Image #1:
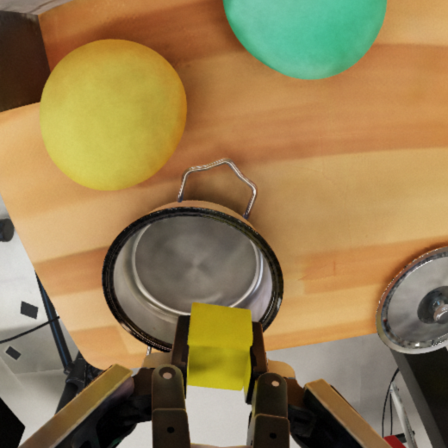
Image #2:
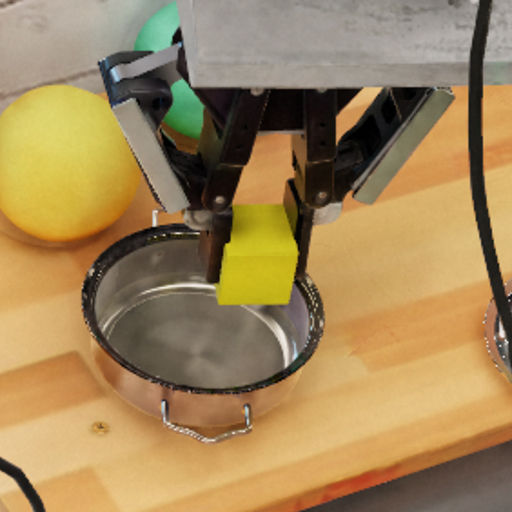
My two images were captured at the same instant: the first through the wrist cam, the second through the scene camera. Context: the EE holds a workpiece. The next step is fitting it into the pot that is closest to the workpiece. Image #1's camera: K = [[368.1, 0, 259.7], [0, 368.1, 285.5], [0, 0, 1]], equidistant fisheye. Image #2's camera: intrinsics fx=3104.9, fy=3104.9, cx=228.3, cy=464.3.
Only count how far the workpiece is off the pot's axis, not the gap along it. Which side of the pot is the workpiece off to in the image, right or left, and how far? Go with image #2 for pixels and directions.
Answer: Right, 16 mm
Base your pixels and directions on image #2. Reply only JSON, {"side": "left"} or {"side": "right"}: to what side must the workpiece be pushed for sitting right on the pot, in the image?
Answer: {"side": "left"}
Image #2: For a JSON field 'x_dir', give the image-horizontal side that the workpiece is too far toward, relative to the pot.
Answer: right
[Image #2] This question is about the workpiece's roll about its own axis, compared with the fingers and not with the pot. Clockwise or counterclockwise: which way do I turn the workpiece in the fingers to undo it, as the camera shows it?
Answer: counterclockwise
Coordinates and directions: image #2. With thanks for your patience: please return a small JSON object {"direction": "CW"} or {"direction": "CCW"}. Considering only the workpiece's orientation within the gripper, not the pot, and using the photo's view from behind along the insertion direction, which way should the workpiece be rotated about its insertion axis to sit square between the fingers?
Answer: {"direction": "CCW"}
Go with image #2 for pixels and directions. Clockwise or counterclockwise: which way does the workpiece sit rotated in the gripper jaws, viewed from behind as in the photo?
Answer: Clockwise
